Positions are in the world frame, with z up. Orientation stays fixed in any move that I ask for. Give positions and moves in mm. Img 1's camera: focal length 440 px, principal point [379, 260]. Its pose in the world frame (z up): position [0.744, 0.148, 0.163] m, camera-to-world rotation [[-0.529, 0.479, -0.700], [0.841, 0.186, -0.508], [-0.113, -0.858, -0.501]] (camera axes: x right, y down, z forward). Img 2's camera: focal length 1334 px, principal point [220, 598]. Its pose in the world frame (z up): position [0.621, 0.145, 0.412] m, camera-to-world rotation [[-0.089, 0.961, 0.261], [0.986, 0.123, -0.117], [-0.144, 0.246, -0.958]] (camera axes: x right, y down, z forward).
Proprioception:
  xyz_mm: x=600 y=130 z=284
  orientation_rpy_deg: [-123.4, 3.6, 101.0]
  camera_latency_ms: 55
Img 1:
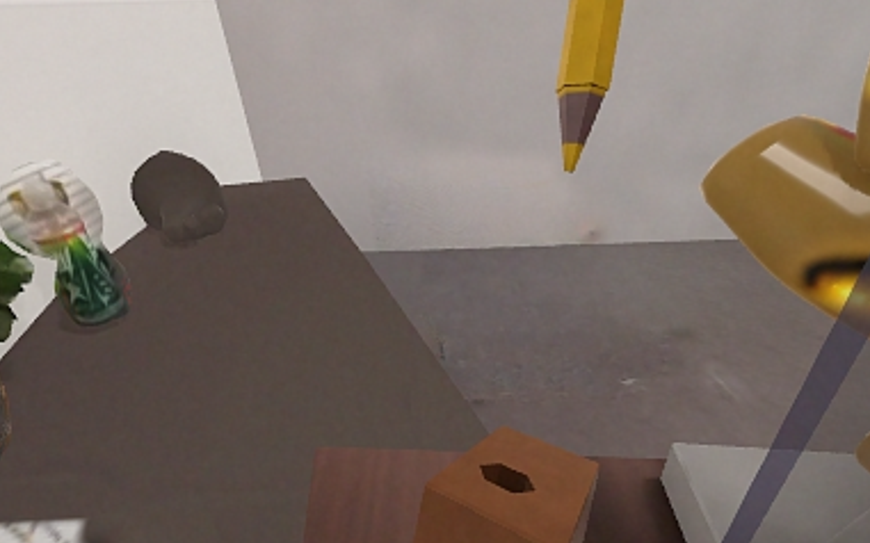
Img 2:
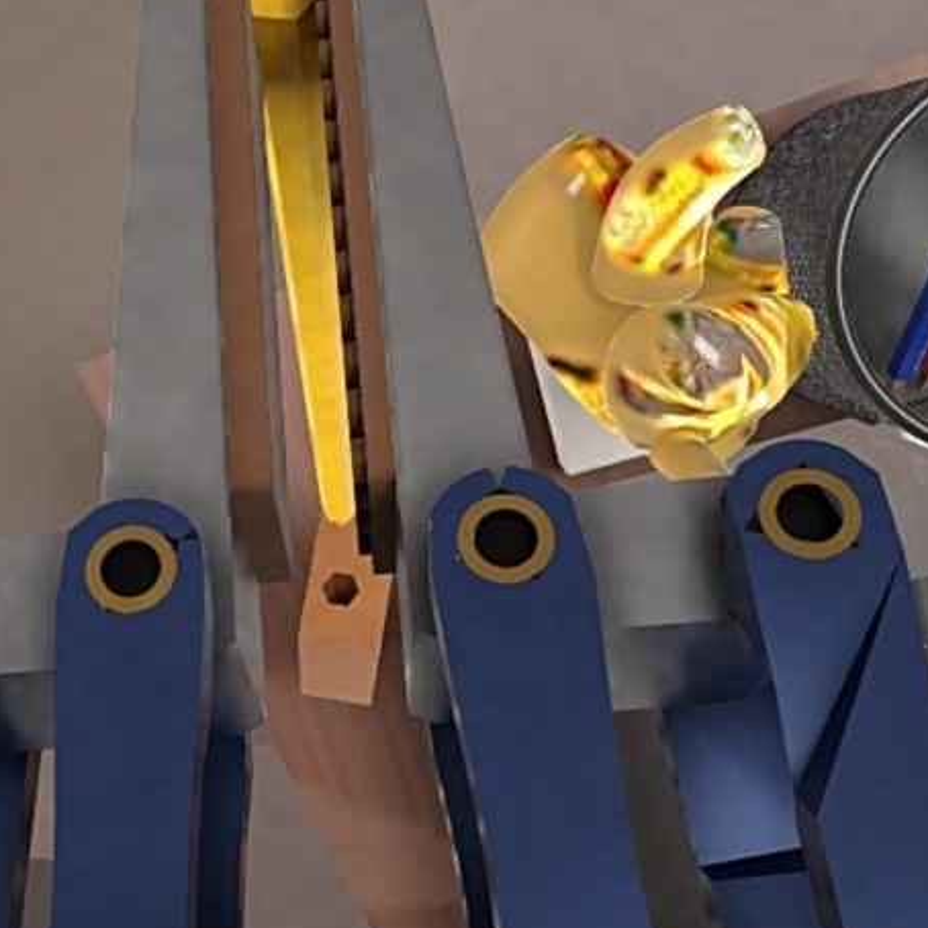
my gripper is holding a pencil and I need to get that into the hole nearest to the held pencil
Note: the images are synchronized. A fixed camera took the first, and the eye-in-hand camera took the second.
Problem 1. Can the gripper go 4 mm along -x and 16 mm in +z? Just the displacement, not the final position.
x=-4 y=0 z=16
